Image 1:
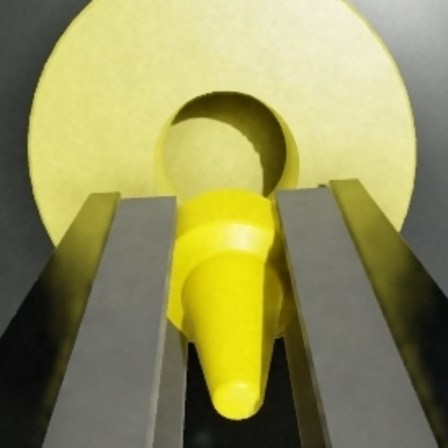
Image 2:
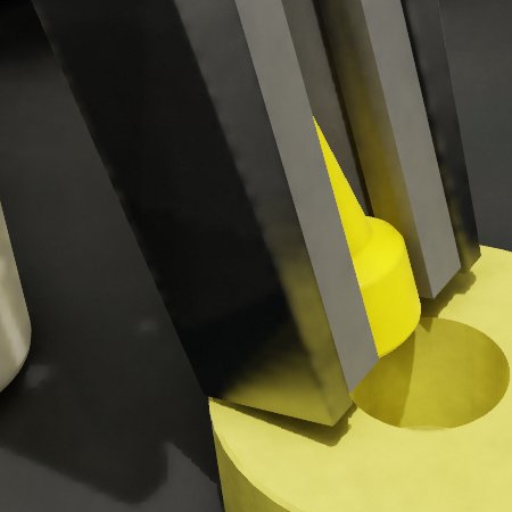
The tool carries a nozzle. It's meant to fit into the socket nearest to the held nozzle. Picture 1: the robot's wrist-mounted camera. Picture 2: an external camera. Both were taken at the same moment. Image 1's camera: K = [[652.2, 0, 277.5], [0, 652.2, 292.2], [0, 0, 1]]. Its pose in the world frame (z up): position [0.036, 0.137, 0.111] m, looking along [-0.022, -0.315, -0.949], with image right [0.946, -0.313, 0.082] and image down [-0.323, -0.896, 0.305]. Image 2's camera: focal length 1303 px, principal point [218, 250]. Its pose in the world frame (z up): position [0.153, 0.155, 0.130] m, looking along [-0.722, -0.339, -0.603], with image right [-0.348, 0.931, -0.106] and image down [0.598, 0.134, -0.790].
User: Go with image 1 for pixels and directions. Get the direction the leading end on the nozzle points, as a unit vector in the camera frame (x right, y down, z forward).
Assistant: [-0.09, -0.51, 0.85]

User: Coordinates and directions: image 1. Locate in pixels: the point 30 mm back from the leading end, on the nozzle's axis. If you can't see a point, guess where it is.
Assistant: [236, 378]

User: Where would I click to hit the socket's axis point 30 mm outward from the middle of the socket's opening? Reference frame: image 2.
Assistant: [422, 176]

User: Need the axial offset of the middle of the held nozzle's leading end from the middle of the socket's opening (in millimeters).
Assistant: 2.1 mm

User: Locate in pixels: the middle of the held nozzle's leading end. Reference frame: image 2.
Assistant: [346, 326]

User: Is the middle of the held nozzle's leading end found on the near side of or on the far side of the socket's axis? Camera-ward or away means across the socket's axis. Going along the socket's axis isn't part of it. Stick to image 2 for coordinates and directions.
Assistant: Far side

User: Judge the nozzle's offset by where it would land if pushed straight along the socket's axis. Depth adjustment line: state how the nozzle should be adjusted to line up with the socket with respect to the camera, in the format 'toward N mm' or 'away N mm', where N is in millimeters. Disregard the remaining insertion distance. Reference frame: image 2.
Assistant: toward 6.6 mm

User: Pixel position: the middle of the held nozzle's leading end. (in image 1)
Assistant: [229, 250]

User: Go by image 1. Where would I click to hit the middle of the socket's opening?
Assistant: [226, 167]

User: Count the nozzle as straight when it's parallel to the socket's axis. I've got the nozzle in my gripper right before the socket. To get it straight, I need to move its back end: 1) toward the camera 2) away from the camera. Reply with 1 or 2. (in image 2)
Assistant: 1

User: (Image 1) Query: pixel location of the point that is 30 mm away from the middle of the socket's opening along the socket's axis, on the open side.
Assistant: [229, 204]

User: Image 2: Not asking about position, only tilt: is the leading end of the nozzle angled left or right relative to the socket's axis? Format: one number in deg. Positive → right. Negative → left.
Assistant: 11

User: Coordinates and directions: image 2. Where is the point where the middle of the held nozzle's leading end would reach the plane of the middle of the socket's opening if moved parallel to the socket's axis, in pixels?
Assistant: [347, 339]

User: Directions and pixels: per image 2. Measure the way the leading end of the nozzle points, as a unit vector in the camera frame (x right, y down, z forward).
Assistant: [0.28, 0.84, 0.47]

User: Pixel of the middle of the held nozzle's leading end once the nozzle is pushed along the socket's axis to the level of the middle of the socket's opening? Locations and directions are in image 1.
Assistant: [229, 247]

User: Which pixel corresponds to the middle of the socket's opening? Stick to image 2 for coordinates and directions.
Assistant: [425, 371]
